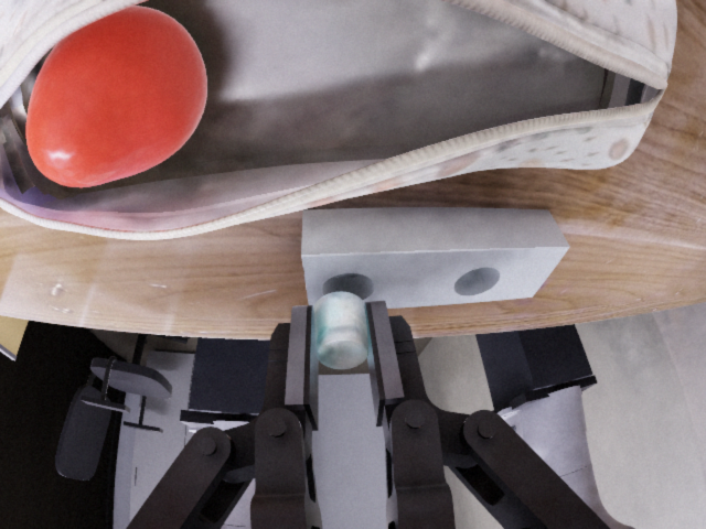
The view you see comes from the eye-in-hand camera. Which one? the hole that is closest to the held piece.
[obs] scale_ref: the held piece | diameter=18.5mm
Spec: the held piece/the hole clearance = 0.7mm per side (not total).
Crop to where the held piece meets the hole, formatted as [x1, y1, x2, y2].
[260, 250, 430, 420]
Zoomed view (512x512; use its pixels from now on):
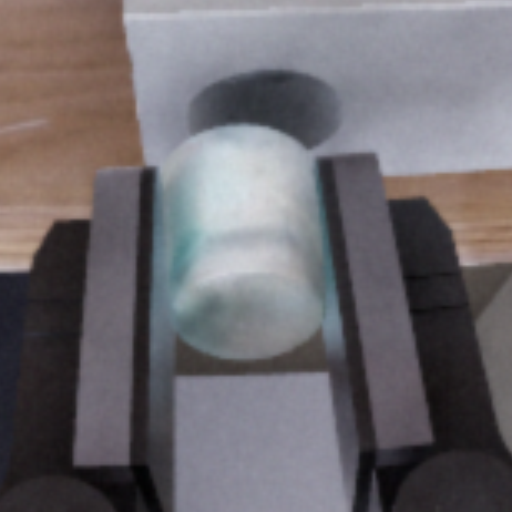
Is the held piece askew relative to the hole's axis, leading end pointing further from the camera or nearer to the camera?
Further
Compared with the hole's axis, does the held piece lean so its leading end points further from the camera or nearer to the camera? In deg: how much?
14° further
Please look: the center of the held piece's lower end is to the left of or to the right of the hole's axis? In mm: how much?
3.7 mm left
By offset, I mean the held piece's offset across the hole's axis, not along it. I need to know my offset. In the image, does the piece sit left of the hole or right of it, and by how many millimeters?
Left of it, 3.7 mm
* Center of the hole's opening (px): (265, 117)
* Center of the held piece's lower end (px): (239, 182)
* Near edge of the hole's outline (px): (263, 70)
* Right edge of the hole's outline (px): (345, 112)
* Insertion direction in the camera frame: [-0.07, -0.79, 0.61]
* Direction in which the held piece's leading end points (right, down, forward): [-0.08, -0.61, 0.79]
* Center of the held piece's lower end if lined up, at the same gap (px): (270, 184)
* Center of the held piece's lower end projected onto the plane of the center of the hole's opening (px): (235, 115)
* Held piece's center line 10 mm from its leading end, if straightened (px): (243, 259)
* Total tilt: 14°
